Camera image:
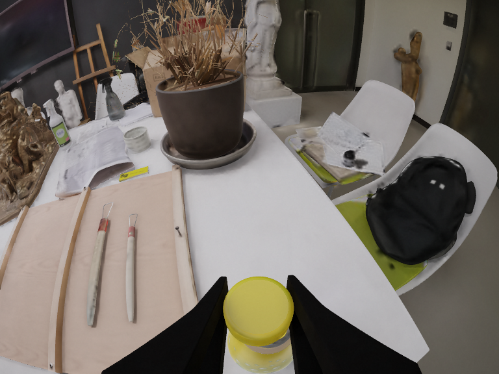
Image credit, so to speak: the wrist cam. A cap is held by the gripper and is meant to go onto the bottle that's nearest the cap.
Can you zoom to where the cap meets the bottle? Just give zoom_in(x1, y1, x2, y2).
zoom_in(190, 244, 320, 374)
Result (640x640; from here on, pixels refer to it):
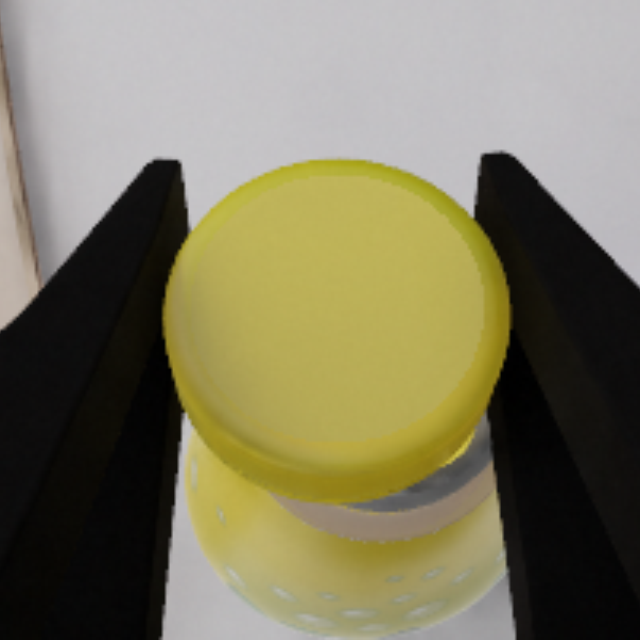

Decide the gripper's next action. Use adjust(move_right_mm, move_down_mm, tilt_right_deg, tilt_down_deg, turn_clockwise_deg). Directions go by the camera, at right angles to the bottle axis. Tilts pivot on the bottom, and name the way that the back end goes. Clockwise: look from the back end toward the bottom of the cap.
adjust(5.5, 2.1, 0, 1, 0)
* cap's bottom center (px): (334, 355)
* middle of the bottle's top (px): (389, 378)
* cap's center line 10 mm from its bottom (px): (336, 328)
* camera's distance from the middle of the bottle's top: 11.3 cm
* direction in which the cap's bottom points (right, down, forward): [0.02, 0.75, 0.66]

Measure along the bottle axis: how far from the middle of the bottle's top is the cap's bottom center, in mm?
Hard to tell when looking along the axis: probably 0 to 13 mm. A side view would settle it.
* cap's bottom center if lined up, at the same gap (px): (391, 373)
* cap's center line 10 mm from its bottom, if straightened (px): (335, 331)
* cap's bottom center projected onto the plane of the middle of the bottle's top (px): (334, 360)
